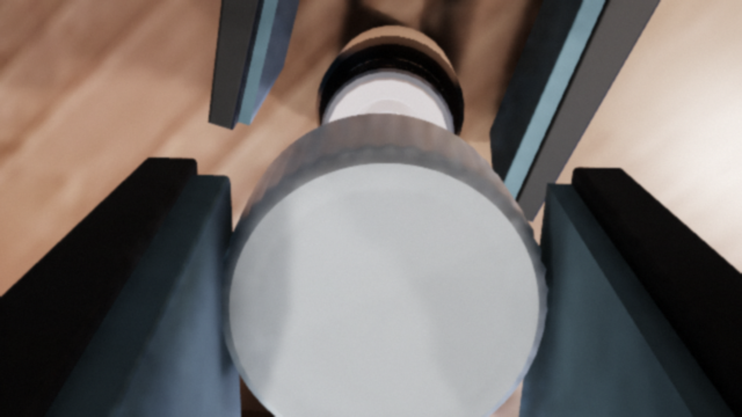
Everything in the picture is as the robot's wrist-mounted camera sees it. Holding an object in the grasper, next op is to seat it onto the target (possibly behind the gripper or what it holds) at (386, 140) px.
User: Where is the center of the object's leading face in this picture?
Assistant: x=379, y=248
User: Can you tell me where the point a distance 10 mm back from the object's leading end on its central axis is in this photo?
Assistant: x=382, y=286
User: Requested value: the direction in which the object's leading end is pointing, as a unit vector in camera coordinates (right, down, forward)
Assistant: [-0.02, -0.27, 0.96]
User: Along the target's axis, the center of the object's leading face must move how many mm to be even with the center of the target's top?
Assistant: Unclear when looking along the axis: roughly 26 to 38 mm. A side view would settle it.
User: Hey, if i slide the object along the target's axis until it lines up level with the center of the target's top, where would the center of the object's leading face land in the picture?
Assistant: x=386, y=166
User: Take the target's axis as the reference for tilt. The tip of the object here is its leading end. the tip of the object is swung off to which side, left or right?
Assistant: left
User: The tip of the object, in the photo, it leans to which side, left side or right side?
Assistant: left
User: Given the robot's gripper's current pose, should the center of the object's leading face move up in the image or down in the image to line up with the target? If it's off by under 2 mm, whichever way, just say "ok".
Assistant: Up
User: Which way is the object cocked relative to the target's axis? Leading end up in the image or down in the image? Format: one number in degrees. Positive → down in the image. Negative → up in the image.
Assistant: 1.5
